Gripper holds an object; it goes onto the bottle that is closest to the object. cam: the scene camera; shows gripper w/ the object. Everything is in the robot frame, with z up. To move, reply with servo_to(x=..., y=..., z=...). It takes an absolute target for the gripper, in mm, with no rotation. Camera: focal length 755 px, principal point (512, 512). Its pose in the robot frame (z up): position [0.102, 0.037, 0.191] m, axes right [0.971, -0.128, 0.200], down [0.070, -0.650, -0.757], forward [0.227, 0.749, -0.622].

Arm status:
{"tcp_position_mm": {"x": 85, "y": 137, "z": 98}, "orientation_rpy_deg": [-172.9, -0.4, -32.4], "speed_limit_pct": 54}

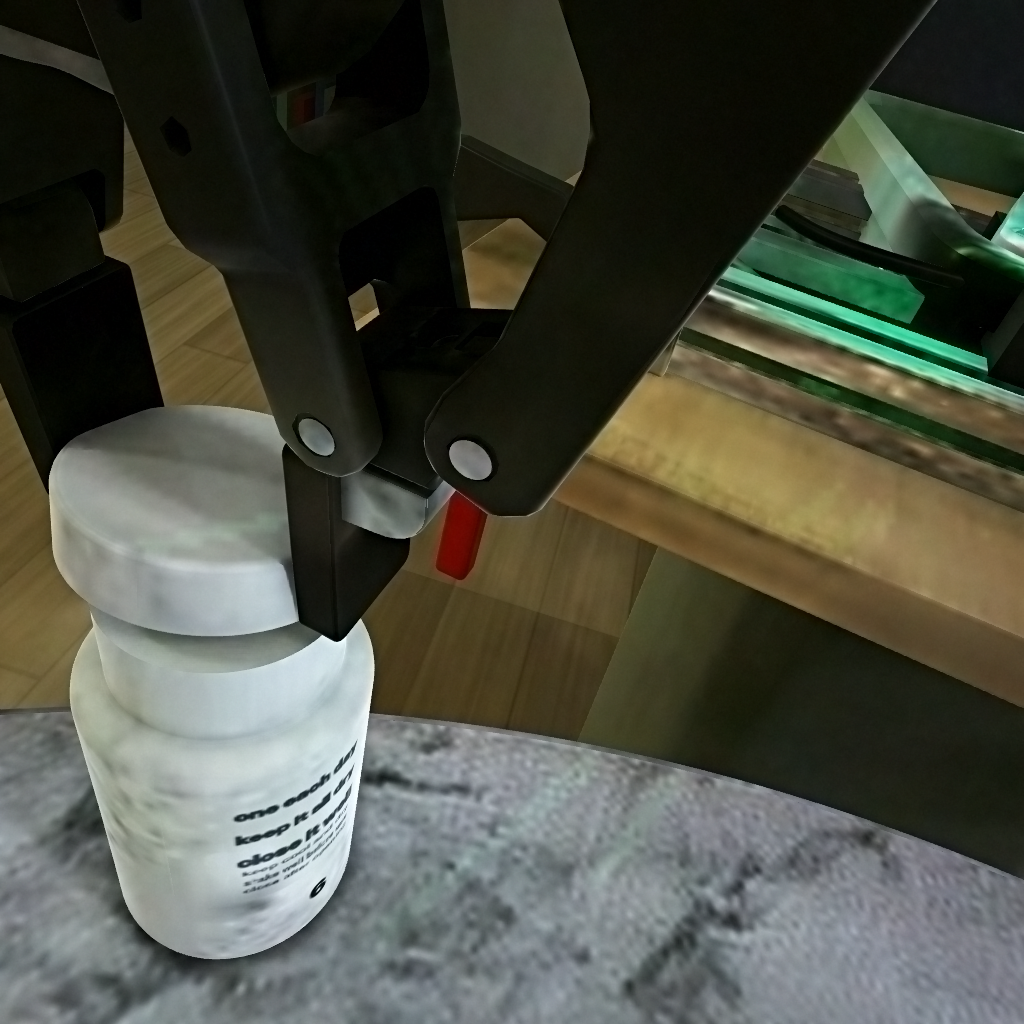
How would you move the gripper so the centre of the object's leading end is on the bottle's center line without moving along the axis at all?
servo_to(x=87, y=133, z=98)
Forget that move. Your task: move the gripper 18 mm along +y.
servo_to(x=85, y=155, z=98)
